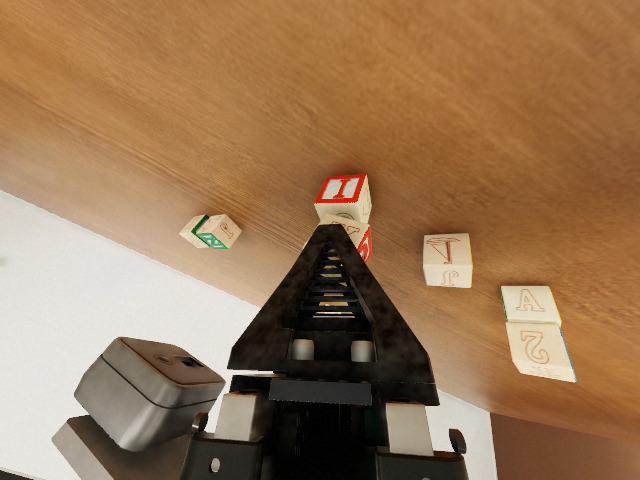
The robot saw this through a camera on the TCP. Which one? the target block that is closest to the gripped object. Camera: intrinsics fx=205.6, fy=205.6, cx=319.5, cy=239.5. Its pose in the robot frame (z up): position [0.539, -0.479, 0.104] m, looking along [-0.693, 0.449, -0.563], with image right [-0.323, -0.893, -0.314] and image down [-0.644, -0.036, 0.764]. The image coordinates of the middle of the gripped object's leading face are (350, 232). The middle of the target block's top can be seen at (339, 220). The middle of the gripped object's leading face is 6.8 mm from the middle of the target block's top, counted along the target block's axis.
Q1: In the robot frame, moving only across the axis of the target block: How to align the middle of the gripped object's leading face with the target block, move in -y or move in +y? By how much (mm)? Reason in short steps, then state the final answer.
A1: Move right ≈ -9.5 mm, along [-0.45, -0.89, 0.00]
Move away from the camera ≈ -0.7 mm, along [-0.89, 0.45, 0.00]
y: -9.5 × -0.89 + -0.7 × 0.45 = 8.1 mm
=> +y, 8.1 mm

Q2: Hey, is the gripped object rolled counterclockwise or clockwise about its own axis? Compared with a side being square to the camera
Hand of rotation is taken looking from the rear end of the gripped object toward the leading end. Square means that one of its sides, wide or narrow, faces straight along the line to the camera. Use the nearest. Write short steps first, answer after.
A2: Across its leading end, its midline runs from (330, 226) to (372, 239)
Square to the camera, that would run from (330, 221) to (370, 244)
So it's rolled about 24° counterclockwise
=> Counterclockwise

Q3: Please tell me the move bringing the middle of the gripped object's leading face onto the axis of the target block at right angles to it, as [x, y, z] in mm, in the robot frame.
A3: [4.9, 8.1, 0.0]

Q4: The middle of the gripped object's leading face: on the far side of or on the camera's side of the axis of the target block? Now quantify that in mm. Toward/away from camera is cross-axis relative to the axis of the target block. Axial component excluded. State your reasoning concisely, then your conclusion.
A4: Leading end at (350, 232), target block at (339, 220)
Gap along the axis ≈ 6.8 mm
Pushed straight on, it lands at (352, 225)
Its miss has a component of 0.7 px away from the camera
Scale that way ≈ 0.98 px/mm
Offset = 0.7 / 0.98 = 0.7 mm
=> Far side, 0.7 mm

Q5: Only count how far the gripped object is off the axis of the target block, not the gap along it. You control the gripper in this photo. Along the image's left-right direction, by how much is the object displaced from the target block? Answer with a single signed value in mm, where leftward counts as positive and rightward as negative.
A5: -9.5 mm

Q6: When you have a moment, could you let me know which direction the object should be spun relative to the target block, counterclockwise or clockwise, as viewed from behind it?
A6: Counterclockwise

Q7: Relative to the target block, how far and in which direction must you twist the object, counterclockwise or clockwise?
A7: Twist it 6° counterclockwise.

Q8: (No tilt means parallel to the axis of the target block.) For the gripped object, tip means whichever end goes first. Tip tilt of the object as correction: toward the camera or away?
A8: As correction, the tip should be tilted 8° away from the camera.

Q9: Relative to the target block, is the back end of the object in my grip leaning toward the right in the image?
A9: No

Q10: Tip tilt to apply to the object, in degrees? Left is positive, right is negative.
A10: +11°

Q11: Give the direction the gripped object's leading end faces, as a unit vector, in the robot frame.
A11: [0.04, -0.23, -0.97]

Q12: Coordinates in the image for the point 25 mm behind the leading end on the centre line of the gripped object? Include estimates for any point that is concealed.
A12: (332, 263)

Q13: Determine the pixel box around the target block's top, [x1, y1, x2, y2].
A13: [312, 202, 364, 235]

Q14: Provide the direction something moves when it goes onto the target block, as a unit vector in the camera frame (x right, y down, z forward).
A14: [0.31, -0.76, 0.56]

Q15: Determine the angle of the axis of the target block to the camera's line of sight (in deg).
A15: 49°

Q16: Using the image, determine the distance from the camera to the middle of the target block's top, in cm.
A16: 14.0 cm

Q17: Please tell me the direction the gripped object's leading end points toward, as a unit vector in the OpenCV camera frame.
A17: [0.50, -0.76, 0.42]

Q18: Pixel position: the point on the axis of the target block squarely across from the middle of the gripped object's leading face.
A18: (336, 227)
